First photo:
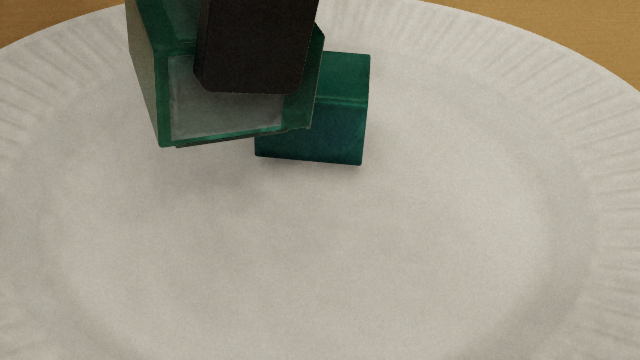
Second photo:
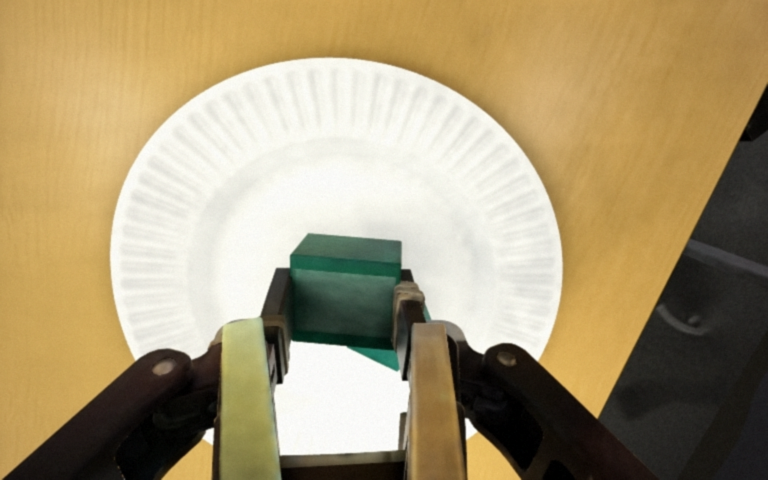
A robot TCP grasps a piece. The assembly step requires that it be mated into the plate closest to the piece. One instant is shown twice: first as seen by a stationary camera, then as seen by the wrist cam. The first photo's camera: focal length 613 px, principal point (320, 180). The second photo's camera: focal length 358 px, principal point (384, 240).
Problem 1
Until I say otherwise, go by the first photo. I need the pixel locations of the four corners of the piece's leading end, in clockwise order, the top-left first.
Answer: (129, 55), (260, 43), (311, 131), (160, 153)

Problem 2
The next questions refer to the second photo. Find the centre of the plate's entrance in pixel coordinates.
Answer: (338, 296)

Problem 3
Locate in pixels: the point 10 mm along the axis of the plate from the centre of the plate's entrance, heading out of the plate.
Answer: (337, 305)

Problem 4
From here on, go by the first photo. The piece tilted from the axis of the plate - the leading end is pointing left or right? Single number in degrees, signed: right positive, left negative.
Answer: -5

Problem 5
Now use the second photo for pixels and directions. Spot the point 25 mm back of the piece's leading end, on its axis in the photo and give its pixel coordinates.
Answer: (344, 302)

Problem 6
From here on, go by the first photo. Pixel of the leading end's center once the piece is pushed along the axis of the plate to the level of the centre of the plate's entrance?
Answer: (221, 165)

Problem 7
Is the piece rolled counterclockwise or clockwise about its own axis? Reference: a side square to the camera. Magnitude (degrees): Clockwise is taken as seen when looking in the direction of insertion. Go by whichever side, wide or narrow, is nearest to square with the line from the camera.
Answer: Counterclockwise, 16°

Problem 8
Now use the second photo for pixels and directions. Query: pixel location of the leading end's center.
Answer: (353, 275)

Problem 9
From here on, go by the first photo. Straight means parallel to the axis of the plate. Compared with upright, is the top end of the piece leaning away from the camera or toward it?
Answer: toward

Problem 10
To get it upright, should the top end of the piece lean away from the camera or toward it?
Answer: away

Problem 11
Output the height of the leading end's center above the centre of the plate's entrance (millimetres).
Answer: 23.9 mm

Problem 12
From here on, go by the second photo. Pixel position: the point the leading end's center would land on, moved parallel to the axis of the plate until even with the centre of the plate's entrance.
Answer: (354, 257)

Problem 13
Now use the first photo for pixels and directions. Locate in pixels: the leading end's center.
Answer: (216, 91)

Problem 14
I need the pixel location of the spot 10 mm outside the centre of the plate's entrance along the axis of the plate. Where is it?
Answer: (304, 135)

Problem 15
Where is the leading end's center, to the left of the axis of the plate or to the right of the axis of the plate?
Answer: Left

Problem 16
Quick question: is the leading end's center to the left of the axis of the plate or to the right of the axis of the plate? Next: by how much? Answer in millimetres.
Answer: Left, 23.1 mm

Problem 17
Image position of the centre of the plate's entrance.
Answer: (303, 164)

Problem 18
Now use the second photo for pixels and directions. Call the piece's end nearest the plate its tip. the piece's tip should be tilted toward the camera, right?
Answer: no

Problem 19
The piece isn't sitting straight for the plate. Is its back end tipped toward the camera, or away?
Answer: Away

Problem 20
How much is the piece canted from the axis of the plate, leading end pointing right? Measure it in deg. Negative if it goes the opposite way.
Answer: 6

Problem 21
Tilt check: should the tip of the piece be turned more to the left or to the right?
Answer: left
